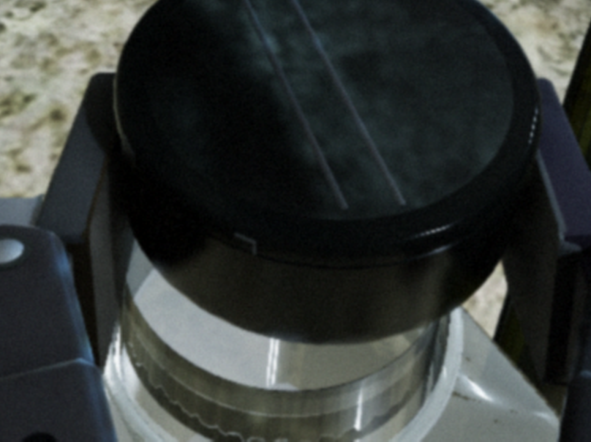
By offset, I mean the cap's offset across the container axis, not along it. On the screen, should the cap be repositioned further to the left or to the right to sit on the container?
It should be repositioned further to the left.
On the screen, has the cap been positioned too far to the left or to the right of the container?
It has been positioned too far to the right.
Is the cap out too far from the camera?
Yes
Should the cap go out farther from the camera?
No
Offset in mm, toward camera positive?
-5 mm
